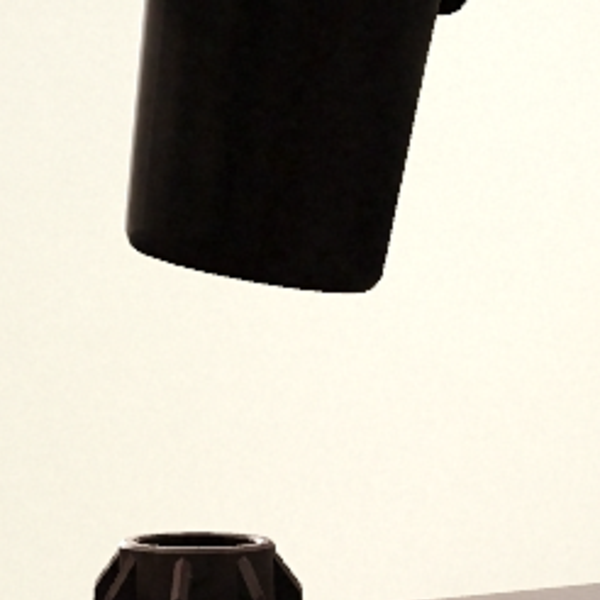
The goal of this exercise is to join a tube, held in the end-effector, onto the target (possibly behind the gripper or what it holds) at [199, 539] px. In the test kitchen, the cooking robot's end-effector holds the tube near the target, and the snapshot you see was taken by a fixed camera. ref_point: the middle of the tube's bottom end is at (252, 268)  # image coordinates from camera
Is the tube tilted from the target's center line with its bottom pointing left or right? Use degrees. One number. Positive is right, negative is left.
-8
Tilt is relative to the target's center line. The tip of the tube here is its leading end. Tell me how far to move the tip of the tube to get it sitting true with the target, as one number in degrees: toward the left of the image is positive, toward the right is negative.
-8°
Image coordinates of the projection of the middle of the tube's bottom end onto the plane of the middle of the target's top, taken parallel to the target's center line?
(254, 547)
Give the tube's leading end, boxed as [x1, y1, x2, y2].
[120, 240, 379, 296]
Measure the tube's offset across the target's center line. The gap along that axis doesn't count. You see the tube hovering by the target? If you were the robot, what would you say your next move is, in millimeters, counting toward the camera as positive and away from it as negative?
-6.1 mm
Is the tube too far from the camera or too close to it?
Too close to the camera, by 6.1 mm.
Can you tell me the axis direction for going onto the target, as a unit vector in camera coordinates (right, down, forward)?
[-0.02, 0.99, 0.15]
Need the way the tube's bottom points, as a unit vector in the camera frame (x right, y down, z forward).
[-0.20, 0.94, 0.27]
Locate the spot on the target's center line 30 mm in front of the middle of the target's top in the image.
(195, 212)
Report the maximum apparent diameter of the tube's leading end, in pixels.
263 px
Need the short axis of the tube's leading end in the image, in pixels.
30 px
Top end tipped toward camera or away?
toward
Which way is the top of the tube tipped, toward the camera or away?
toward
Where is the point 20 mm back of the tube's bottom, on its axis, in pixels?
(287, 33)
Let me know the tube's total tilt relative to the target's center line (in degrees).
13 deg
